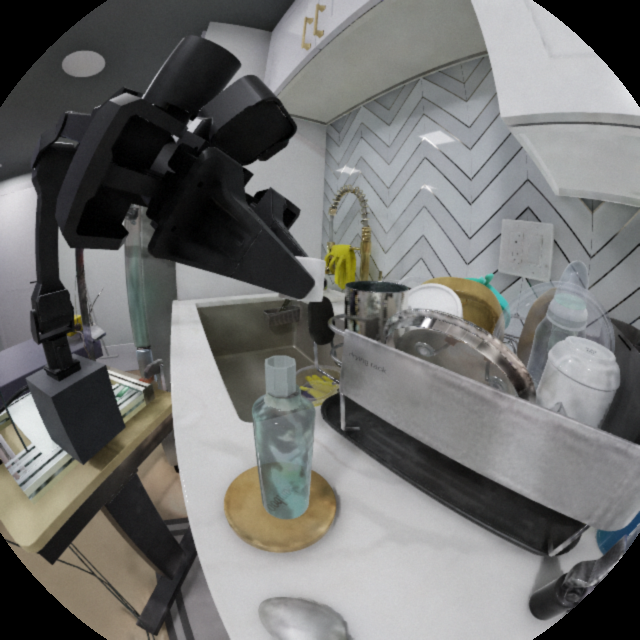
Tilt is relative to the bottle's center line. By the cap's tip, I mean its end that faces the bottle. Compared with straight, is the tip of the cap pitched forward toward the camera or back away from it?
The tip is pitched forward toward the camera.
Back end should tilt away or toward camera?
toward
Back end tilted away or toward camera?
away
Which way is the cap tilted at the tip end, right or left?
Left
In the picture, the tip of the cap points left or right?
left
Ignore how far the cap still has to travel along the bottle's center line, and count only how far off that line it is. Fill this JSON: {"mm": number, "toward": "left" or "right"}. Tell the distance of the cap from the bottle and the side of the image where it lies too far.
{"mm": 10.4, "toward": "right"}
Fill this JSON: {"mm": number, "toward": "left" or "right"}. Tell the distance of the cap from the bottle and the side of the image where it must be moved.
{"mm": 10.4, "toward": "left"}
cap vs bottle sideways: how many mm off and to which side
10.4 mm, right
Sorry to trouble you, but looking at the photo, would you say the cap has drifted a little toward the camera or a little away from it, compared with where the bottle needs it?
away
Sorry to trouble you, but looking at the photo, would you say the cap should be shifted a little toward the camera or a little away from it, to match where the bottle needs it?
toward
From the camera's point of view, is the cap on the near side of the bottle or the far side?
The far side.
